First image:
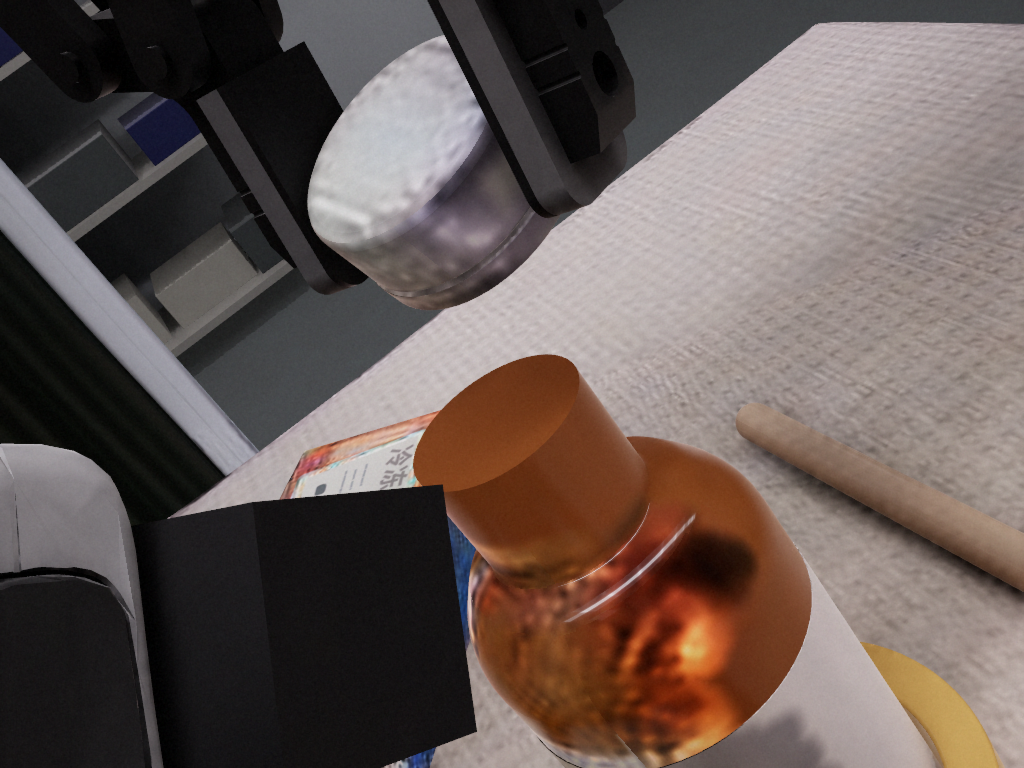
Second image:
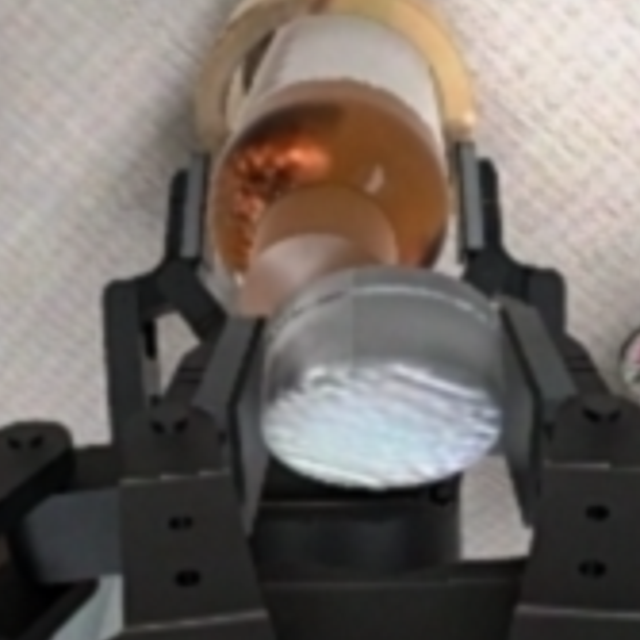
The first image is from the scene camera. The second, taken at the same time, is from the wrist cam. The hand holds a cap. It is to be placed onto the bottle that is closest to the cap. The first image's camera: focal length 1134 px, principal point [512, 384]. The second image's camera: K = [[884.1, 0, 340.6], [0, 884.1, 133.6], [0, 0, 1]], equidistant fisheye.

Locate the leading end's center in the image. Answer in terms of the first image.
[477, 202]

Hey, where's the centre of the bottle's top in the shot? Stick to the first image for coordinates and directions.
[494, 419]

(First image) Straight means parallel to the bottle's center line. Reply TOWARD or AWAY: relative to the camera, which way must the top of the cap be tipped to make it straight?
AWAY

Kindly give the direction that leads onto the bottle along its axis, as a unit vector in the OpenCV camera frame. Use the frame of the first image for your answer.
[0.51, 0.72, 0.46]

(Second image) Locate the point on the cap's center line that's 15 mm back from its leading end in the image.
[385, 414]

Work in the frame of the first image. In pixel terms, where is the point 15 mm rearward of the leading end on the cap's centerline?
[416, 147]

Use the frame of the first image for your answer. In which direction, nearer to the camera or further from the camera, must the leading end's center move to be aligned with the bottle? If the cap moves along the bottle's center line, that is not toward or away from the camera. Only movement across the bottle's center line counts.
Nearer

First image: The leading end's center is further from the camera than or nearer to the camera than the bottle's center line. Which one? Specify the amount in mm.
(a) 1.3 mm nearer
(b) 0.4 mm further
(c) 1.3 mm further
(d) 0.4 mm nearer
c

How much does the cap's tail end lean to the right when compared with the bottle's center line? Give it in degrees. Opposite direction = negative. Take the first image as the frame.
-13

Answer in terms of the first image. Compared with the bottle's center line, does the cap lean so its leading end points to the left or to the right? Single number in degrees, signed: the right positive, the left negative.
13

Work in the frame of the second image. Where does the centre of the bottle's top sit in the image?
[318, 304]

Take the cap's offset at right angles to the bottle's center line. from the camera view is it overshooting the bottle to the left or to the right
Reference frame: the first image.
to the right

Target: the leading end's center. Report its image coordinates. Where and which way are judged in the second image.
[383, 341]

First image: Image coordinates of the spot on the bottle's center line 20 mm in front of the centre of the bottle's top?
[432, 334]

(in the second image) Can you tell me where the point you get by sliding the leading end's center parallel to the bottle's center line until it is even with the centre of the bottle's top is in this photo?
[378, 249]

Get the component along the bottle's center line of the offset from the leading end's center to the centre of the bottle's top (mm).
34.0 mm

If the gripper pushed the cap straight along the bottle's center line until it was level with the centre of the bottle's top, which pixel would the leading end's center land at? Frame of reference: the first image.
[579, 356]

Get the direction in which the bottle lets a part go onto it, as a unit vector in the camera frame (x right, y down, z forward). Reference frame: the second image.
[0.01, -0.35, 0.94]

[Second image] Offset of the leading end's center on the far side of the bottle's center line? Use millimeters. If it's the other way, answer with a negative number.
-13.6

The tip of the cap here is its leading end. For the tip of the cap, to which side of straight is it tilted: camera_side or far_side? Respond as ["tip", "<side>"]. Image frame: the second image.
["tip", "camera_side"]

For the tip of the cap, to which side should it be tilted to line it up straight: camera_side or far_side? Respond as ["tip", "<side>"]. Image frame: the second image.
["tip", "far_side"]
